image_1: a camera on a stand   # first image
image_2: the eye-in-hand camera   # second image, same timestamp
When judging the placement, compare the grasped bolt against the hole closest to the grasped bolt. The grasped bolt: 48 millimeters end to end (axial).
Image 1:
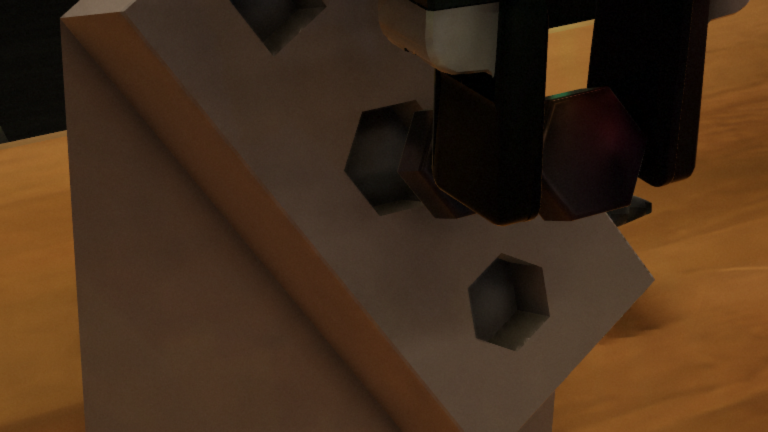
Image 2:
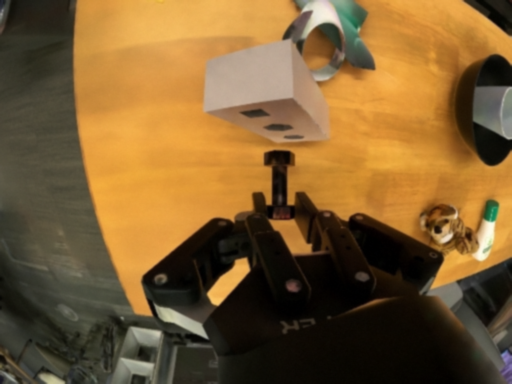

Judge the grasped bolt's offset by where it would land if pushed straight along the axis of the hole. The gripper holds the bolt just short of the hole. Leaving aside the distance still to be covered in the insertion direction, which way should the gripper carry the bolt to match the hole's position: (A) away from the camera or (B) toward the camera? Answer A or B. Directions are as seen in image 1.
B
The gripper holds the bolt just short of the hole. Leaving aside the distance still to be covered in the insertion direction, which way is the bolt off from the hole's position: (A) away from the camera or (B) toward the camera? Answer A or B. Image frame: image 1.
A
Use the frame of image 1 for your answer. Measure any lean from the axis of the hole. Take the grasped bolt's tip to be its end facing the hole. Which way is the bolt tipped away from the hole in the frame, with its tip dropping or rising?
dropping
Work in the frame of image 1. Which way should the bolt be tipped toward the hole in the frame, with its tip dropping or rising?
rising
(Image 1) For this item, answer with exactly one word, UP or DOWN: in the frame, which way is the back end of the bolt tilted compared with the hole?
UP
